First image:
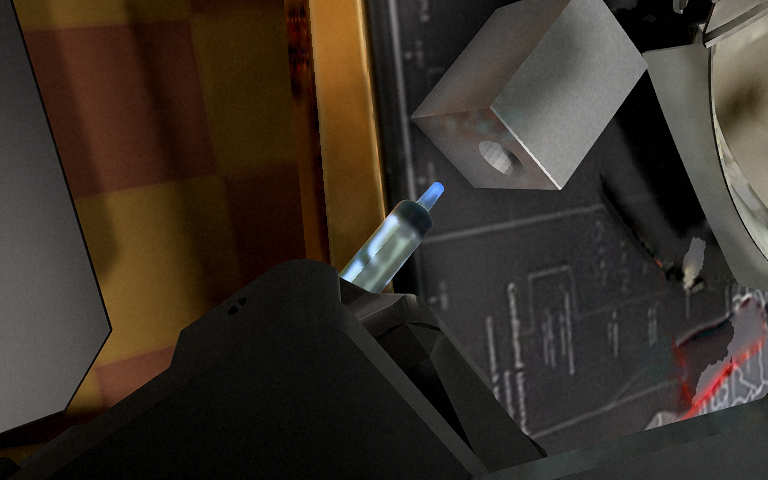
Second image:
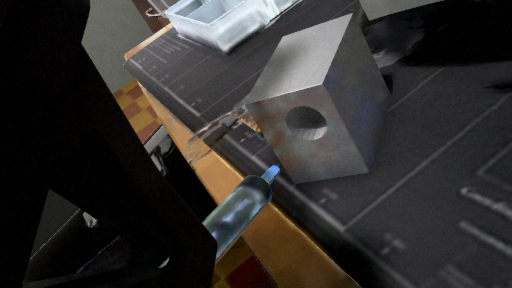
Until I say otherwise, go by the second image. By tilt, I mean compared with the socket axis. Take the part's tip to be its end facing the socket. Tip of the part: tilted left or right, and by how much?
Right by 13°

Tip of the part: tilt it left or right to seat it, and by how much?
Left by 13°

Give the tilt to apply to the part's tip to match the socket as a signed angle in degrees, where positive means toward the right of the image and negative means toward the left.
-13°

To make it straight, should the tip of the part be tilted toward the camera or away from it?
The tip should be tilted 3° toward the camera.

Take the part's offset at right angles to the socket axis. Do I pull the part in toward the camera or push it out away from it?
Pull it in toward the camera, 9 mm.

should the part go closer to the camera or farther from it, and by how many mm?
closer to the camera, 9 mm

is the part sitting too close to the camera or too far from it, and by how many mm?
too far from the camera, 9 mm

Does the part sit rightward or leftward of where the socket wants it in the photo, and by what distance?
Leftward, 3 mm
